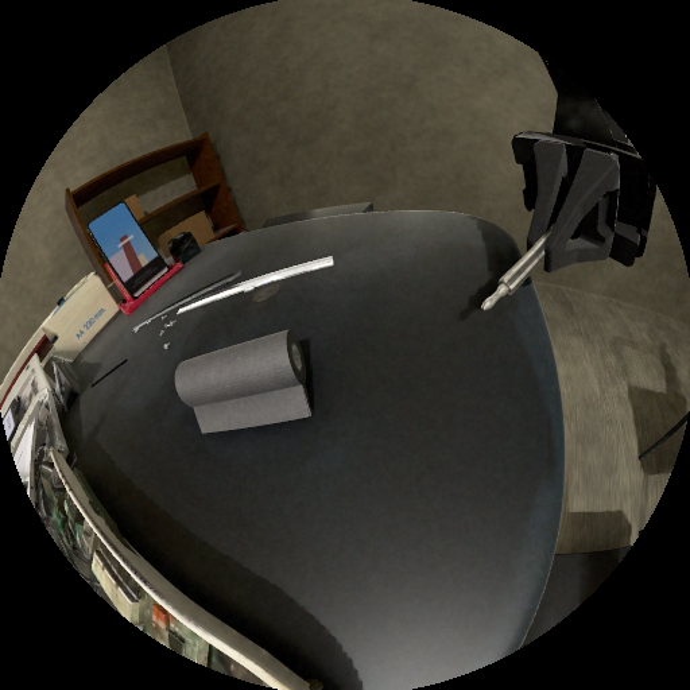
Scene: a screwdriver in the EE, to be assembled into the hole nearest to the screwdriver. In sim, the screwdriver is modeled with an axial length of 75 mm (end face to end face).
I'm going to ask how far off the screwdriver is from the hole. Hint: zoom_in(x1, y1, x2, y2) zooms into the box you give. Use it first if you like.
zoom_in(230, 90, 580, 440)
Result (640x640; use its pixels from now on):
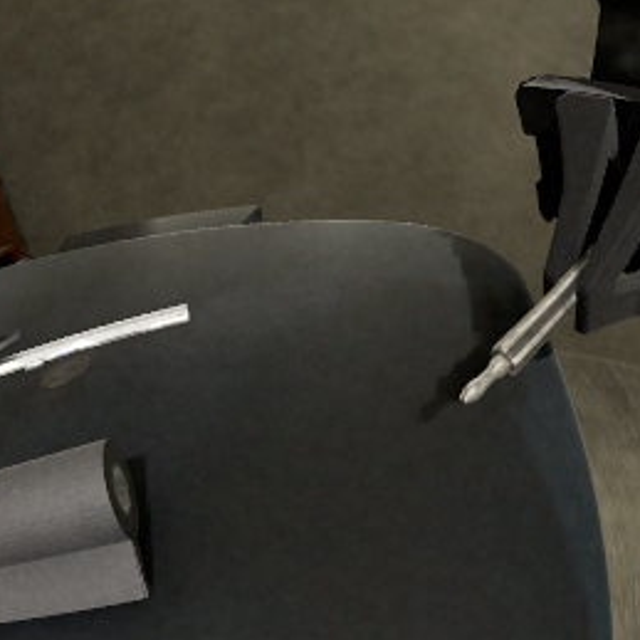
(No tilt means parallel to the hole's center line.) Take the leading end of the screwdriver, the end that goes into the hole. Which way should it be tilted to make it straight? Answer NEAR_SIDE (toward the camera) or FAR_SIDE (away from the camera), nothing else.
FAR_SIDE
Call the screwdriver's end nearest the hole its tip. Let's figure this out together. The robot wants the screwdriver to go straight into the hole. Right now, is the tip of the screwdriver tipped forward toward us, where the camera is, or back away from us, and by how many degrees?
Forward toward us, 7 degrees.
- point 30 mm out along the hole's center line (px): (283, 448)
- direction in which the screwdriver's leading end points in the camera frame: [-0.79, 0.61, -0.05]
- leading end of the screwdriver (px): (462, 401)
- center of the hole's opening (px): (122, 489)
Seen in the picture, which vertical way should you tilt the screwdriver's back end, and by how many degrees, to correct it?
Down, 23°
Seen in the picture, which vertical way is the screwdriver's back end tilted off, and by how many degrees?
Up, 23°
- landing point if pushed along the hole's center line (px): (117, 488)
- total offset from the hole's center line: 3 mm
